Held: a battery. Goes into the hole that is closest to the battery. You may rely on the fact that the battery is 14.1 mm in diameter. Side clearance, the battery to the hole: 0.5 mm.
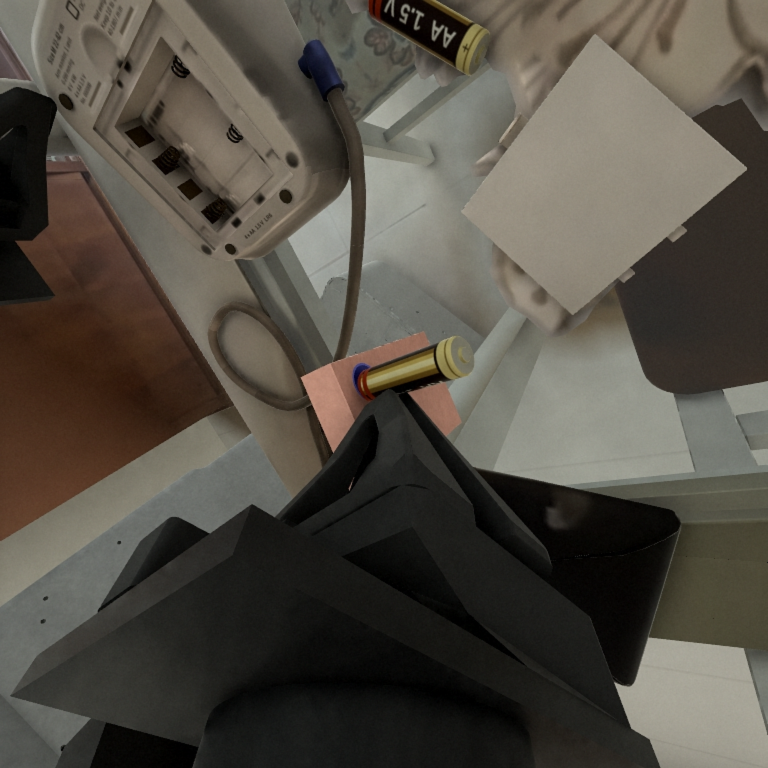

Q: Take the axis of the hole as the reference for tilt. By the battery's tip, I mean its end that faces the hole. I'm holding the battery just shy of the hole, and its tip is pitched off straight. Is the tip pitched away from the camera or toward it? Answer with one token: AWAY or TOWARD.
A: AWAY
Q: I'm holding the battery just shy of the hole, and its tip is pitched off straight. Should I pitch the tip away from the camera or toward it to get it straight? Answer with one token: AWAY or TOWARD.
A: TOWARD
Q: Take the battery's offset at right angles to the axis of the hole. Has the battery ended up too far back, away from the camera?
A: No
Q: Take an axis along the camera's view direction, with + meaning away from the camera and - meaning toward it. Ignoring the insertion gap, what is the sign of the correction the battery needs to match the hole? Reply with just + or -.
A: +
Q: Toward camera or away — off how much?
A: 3.2 mm toward the camera.
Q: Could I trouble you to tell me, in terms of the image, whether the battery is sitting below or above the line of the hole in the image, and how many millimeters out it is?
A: Below, 2.2 mm
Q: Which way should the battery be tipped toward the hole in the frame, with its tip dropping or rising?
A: dropping
